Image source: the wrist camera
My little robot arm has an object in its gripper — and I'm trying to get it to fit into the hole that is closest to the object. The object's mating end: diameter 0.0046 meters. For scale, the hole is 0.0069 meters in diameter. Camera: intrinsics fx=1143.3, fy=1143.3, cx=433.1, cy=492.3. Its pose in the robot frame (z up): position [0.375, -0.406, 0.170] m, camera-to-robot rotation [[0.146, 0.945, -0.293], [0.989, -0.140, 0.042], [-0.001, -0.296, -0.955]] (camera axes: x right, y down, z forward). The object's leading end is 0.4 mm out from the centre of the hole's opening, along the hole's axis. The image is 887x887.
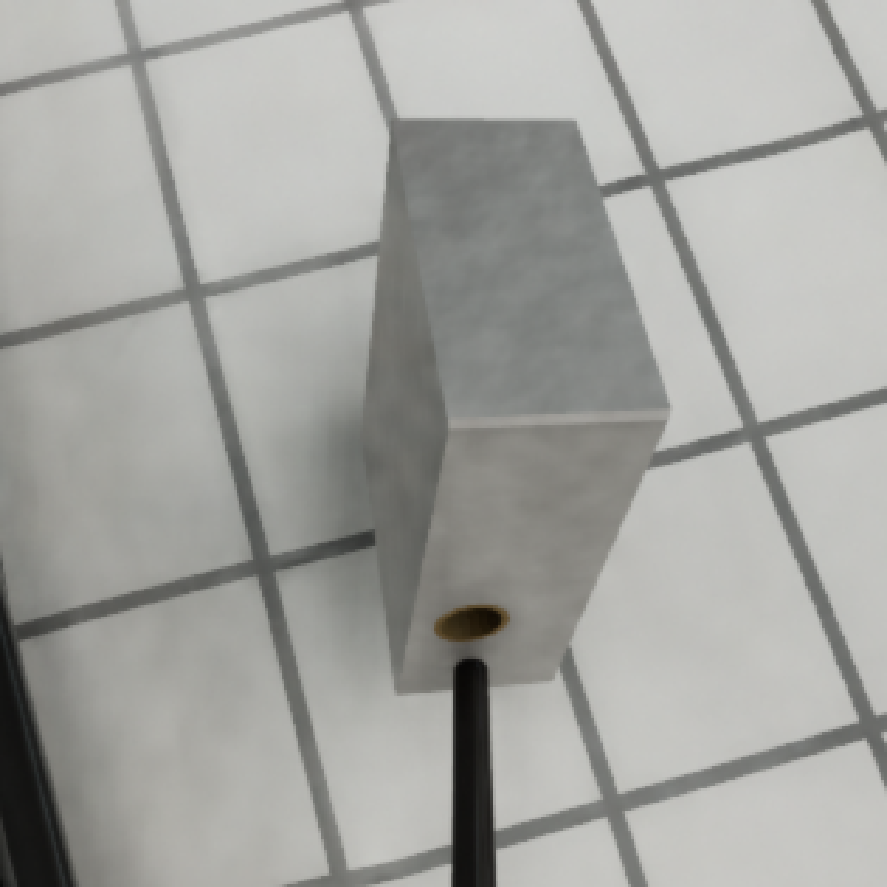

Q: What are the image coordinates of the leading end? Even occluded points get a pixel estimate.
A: (471, 663)

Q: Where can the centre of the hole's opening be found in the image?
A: (471, 623)

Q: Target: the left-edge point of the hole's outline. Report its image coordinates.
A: (440, 629)

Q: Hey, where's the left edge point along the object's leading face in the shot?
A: (453, 664)

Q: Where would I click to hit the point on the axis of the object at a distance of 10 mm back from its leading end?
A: (471, 742)

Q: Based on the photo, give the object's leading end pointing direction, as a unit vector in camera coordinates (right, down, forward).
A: [0.01, -0.79, 0.62]

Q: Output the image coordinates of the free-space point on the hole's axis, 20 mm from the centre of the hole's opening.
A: (502, 799)

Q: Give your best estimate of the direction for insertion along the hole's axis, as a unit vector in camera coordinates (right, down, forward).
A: [-0.14, -0.82, 0.56]

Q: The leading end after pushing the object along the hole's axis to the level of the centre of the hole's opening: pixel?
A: (470, 660)

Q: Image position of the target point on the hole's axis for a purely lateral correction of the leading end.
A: (472, 626)

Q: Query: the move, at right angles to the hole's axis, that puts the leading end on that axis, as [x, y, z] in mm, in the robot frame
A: [-2.7, 0.3, 8.8]

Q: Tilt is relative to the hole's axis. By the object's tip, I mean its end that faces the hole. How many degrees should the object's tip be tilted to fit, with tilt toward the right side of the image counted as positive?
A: -8.1°

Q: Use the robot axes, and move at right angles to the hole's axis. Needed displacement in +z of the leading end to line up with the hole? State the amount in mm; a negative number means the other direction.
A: +8.8

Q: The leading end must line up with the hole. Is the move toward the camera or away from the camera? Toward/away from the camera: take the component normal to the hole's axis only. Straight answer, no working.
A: Toward

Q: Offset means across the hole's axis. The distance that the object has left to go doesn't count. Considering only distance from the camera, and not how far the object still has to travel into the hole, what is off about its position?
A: It is too far from the camera

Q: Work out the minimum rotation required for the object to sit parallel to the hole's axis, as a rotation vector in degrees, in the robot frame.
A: [-2, 4, 8]
